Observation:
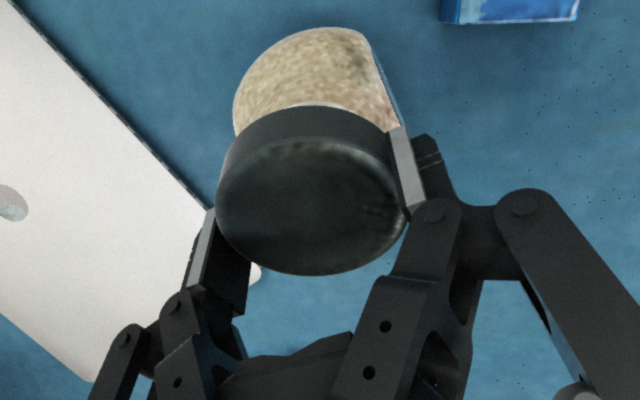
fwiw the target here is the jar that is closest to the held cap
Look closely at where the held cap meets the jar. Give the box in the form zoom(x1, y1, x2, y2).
zoom(150, 30, 460, 340)
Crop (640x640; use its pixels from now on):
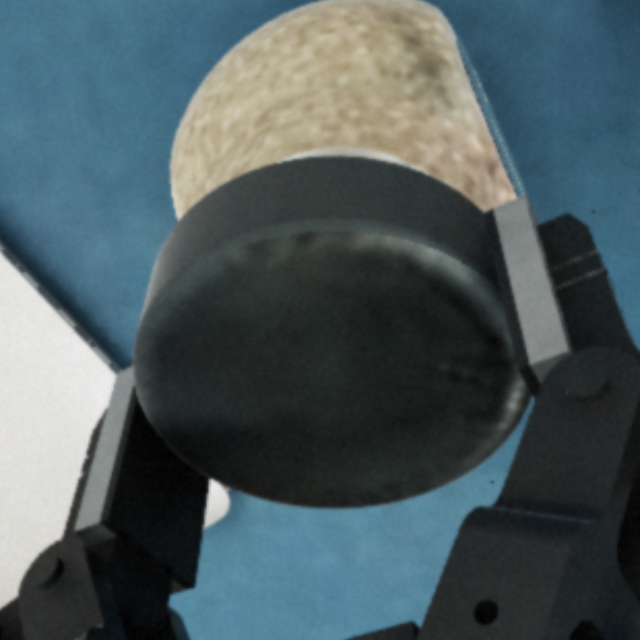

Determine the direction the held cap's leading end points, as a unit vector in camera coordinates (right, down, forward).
[-0.01, -0.69, 0.72]

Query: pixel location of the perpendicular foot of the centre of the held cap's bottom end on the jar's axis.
[336, 314]

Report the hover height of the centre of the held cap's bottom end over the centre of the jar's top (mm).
13 mm

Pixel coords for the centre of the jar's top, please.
[345, 287]

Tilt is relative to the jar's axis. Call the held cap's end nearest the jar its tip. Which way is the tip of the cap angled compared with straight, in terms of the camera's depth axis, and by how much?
Toward the camera, 15.2°

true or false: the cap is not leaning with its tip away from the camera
true

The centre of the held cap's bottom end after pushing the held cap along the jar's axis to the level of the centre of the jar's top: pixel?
[345, 289]

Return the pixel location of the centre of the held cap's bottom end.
[335, 316]

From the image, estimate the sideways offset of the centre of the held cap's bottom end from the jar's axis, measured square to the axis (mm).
0 mm
